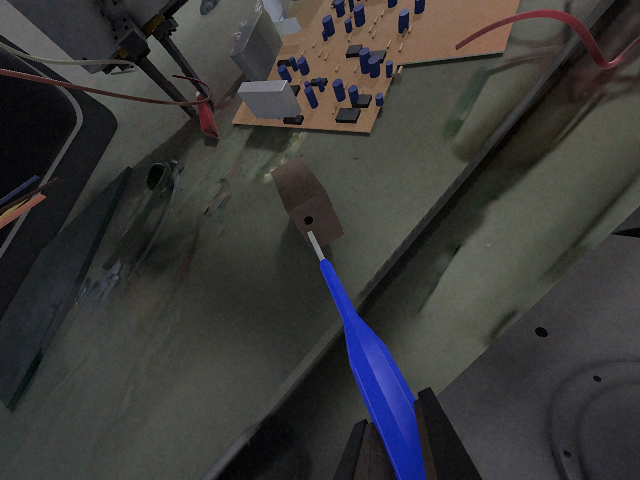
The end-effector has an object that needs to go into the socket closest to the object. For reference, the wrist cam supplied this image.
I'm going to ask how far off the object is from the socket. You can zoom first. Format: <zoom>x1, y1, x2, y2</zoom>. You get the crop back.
<zoom>250, 190, 350, 290</zoom>
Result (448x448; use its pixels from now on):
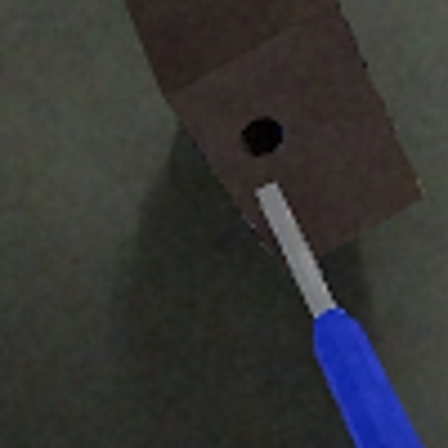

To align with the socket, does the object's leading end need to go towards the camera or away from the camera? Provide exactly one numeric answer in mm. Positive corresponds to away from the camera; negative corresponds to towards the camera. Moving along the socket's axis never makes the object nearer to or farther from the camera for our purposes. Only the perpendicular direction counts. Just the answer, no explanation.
-2.6

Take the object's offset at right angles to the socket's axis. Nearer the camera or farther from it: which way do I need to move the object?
Nearer the camera.

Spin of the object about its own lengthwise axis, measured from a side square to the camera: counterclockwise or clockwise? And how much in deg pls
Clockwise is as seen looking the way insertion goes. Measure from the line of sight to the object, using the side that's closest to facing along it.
Unclear from this view: probably between 16° clockwise and 15° counterclockwise. A closer look or another angle would help.

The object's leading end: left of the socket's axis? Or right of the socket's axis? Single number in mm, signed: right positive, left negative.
-2.5
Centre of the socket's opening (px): (261, 137)
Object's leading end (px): (265, 186)
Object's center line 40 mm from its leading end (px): (369, 405)
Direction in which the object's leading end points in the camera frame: [-0.32, -0.62, 0.72]
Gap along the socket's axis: 6.8 mm
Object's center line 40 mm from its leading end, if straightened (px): (372, 405)
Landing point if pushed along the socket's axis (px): (251, 158)
